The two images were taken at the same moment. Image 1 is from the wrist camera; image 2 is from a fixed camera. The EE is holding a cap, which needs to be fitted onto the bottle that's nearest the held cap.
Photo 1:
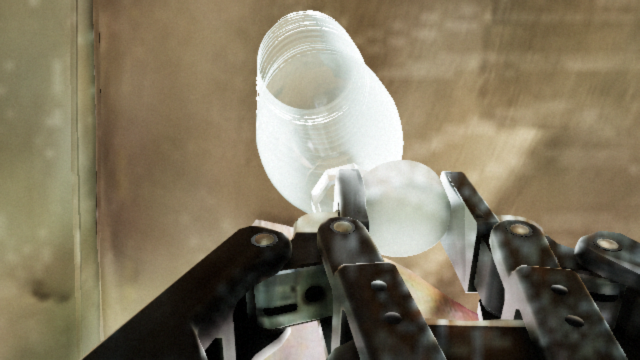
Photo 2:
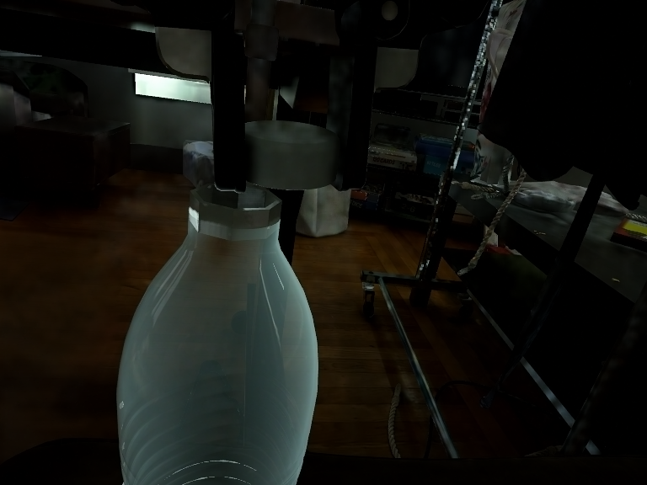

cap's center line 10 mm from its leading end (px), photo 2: [288, 138]
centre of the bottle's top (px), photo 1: [350, 207]
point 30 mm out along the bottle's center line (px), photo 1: [365, 261]
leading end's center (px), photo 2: [285, 172]
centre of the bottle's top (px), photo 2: [236, 195]
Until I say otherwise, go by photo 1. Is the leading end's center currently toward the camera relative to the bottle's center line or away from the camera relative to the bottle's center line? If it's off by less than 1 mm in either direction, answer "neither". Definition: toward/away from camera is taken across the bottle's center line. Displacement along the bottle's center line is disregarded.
neither
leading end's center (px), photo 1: [397, 199]
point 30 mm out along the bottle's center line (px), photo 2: [244, 79]
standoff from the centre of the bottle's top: 6.1 mm
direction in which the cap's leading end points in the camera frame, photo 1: [-0.03, -0.53, 0.85]
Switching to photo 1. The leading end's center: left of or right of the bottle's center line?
right
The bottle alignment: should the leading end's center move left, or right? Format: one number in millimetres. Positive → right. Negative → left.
-15.3
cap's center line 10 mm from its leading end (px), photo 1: [402, 217]
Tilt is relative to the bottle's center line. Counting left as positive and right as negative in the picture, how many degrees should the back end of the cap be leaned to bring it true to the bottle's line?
-5°
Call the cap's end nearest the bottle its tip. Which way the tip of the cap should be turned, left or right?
It should be turned to the left.
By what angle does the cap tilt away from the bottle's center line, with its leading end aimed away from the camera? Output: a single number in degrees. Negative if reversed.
-3
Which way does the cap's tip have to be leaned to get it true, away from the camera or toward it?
Away
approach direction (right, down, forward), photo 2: [-0.14, 0.92, 0.38]
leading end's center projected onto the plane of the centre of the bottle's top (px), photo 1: [393, 190]
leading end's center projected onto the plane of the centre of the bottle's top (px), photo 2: [283, 192]
